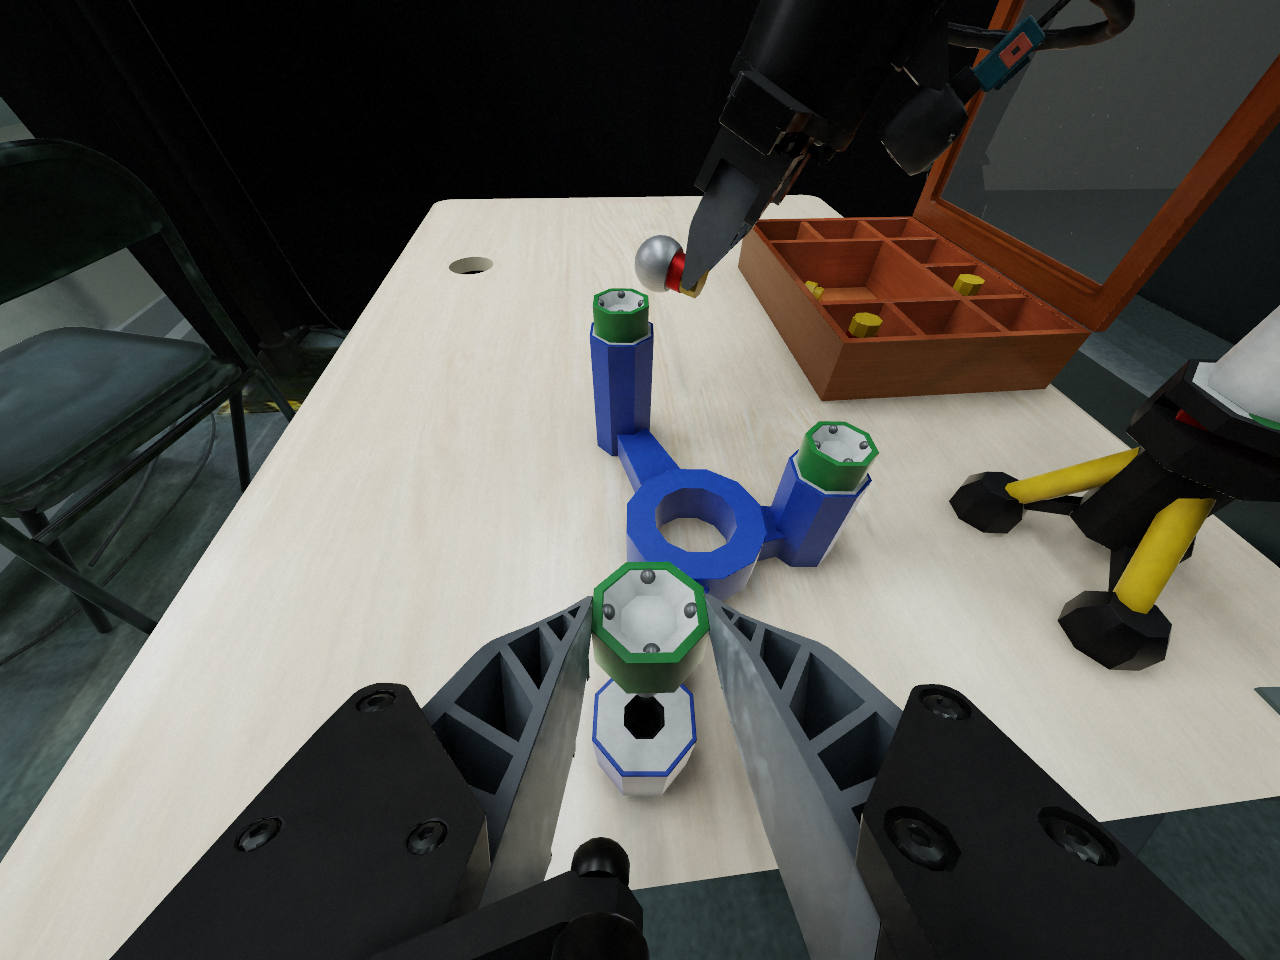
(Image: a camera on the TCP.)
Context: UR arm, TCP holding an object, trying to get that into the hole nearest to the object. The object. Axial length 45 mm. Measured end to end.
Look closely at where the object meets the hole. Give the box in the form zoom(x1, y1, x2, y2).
zoom(570, 570, 740, 740)
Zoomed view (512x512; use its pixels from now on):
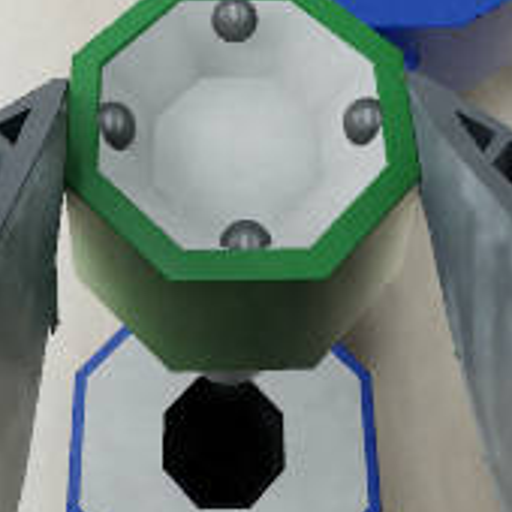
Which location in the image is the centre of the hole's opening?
(223, 440)
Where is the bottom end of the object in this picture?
(228, 340)
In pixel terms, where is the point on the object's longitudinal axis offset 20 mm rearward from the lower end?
(233, 251)
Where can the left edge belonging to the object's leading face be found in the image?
(181, 335)
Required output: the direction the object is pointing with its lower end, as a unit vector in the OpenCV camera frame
[-0.01, 0.74, 0.67]
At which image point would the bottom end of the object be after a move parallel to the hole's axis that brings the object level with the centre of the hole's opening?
(224, 395)
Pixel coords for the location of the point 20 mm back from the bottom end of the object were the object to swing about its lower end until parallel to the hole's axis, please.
(234, 270)
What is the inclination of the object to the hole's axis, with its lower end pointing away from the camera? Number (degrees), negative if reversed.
-5
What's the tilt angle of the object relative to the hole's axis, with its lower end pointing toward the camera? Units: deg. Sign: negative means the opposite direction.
5
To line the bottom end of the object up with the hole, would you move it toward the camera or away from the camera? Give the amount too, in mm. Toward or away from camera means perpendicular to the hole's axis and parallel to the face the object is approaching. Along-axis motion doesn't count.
4.9 mm toward
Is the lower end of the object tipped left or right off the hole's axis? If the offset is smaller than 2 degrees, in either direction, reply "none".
none
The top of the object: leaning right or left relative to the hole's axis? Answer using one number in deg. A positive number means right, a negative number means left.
-1
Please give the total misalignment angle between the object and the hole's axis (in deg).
5
